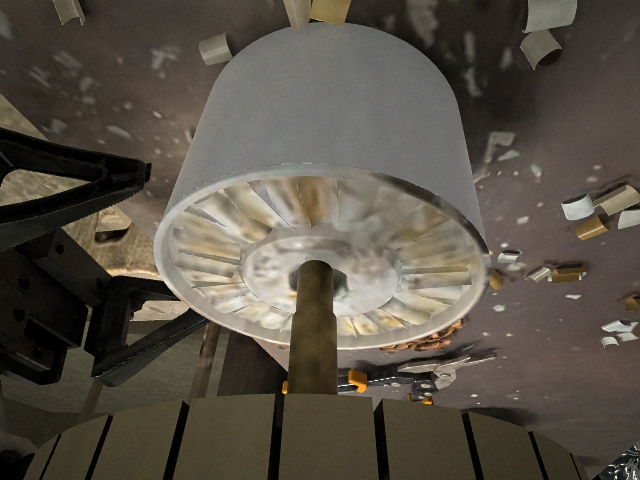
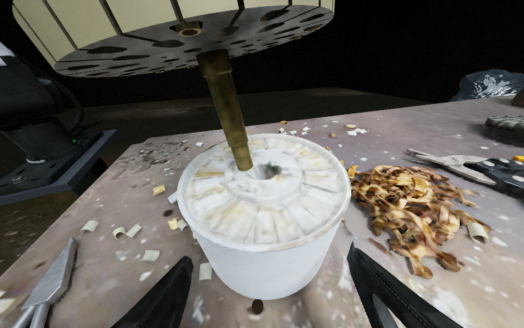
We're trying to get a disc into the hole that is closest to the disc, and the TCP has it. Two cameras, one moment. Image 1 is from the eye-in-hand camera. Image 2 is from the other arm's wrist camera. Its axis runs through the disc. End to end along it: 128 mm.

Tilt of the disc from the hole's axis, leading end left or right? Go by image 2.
right
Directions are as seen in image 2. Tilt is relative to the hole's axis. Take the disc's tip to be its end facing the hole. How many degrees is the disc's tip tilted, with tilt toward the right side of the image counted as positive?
8°
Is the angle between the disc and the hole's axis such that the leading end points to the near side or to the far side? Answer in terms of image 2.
near side
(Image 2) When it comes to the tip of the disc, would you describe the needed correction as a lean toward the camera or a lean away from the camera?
Away
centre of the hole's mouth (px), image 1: [319, 283]
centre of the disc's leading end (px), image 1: [315, 271]
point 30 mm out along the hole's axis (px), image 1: [314, 353]
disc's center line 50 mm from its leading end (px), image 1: [312, 398]
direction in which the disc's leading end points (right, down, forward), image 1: [0.01, -0.70, 0.71]
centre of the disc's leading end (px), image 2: [245, 166]
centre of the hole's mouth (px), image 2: [262, 169]
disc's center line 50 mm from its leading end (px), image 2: [227, 104]
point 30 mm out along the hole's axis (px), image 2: [261, 136]
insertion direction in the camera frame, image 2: [0.04, 0.80, 0.59]
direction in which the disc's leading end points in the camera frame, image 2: [0.19, 0.83, 0.52]
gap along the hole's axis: 3.2 mm
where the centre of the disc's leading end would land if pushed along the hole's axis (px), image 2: [245, 169]
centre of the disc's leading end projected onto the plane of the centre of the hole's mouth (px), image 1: [316, 264]
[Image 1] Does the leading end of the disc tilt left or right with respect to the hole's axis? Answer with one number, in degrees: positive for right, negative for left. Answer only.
-3
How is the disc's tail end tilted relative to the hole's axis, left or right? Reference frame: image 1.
right
